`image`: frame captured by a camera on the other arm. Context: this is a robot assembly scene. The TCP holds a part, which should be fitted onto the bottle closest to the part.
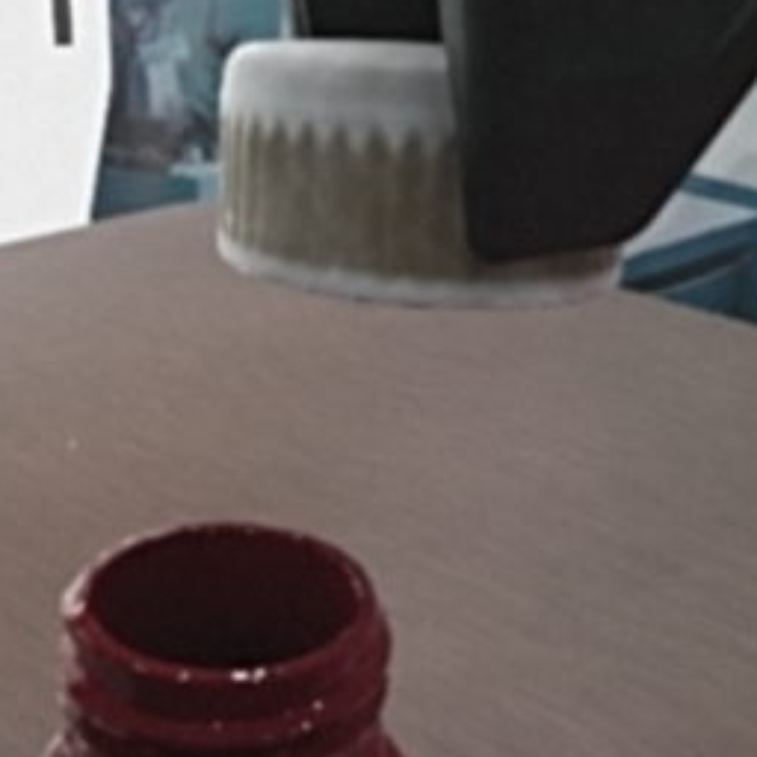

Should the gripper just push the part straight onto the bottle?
Not yet. Move the part 14 mm left and 7 mm toward the camera. Then slide it straight on.
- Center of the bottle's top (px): (224, 590)
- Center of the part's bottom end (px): (420, 255)
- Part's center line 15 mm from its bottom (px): (428, 55)
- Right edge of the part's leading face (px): (614, 268)
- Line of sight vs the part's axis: 77°
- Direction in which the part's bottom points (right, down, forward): [0.02, 0.90, 0.43]
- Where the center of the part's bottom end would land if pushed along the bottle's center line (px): (403, 553)
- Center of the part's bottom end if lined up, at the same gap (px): (221, 276)
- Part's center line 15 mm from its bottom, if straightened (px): (424, 55)
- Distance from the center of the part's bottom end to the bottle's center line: 16 mm
